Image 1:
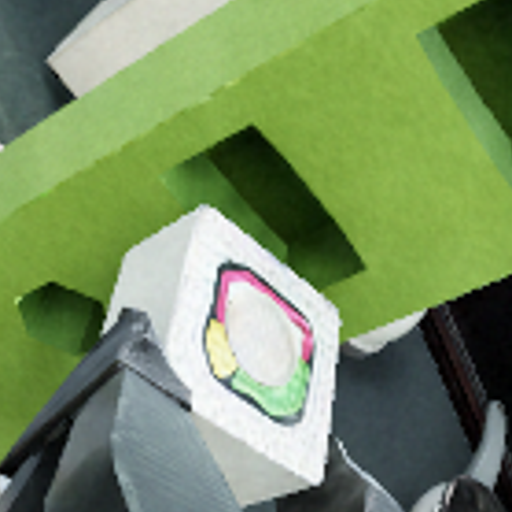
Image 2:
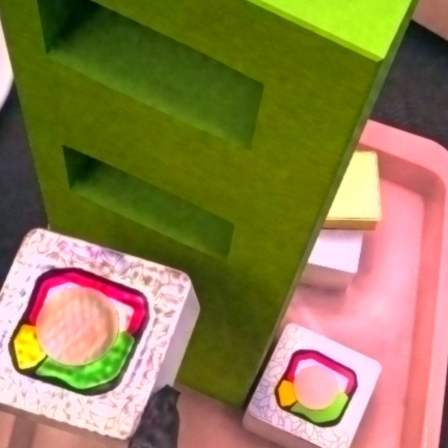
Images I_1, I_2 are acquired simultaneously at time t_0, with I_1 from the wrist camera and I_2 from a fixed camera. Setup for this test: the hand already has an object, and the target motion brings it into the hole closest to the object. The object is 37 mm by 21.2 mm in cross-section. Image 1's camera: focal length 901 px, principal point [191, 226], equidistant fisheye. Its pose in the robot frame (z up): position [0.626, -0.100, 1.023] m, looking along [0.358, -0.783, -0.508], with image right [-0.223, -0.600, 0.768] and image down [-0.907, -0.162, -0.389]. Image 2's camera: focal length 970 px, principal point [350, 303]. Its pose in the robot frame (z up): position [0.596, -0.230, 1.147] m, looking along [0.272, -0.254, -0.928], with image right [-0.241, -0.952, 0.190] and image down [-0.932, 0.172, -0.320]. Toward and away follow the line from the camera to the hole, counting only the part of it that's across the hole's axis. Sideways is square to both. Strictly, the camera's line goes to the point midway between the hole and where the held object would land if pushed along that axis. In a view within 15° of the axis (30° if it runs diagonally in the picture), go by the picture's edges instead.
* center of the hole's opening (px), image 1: [265, 223]
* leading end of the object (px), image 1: [236, 278]
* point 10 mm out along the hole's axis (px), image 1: [259, 257]
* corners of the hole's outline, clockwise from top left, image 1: [154, 177], [256, 121], [372, 267], [273, 309]
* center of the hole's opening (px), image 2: [148, 206]
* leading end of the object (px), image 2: [120, 263]
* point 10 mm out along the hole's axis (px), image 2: [128, 243]
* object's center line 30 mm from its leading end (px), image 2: [69, 391]
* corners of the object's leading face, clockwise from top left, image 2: [31, 223], [192, 273], [202, 300], [54, 254]
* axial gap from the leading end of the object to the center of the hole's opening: 13.5 mm
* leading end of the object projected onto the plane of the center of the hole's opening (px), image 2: [147, 214]
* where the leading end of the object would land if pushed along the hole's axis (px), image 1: [246, 231]

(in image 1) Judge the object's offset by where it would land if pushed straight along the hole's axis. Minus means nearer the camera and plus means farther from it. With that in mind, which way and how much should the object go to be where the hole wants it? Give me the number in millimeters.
-3.0 mm

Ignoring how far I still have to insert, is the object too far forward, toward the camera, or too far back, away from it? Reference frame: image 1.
It's too far back.

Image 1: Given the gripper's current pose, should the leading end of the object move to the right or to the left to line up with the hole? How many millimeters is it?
right, 3.4 mm

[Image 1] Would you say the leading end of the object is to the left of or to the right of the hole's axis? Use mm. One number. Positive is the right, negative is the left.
-3.4

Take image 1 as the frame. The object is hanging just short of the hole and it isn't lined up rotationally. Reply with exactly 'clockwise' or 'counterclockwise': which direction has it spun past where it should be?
counterclockwise

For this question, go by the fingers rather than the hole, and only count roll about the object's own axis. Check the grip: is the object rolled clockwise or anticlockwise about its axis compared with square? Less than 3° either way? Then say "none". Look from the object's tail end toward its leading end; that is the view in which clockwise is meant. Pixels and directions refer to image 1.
none

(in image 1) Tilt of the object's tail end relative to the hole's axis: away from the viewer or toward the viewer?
away

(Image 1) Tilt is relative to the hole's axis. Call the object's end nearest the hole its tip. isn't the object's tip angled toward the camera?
yes
